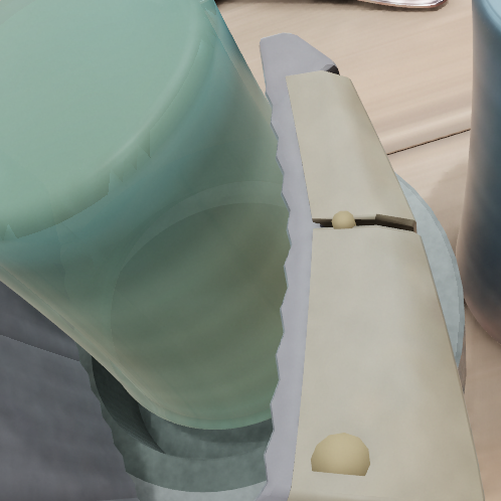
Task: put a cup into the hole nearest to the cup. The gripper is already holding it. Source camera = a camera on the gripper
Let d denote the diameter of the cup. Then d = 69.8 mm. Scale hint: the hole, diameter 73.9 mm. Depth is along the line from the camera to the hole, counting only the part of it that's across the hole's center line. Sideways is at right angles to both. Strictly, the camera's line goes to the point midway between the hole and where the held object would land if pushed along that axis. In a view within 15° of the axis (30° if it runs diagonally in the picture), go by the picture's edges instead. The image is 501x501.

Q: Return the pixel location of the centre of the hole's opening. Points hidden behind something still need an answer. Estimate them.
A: (216, 319)

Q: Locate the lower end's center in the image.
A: (226, 293)

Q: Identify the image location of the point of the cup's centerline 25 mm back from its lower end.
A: (188, 248)

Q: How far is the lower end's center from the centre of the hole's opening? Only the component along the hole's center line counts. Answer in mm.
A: 6.5 mm

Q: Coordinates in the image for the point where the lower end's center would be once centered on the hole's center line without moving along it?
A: (206, 308)

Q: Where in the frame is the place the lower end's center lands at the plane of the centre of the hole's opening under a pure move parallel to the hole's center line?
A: (235, 304)

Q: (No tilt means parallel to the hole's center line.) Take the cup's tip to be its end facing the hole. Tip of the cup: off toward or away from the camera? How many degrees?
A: Away, 5°

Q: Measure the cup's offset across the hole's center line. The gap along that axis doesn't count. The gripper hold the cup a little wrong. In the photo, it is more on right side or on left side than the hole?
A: Right side

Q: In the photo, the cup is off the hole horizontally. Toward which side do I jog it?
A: The left side
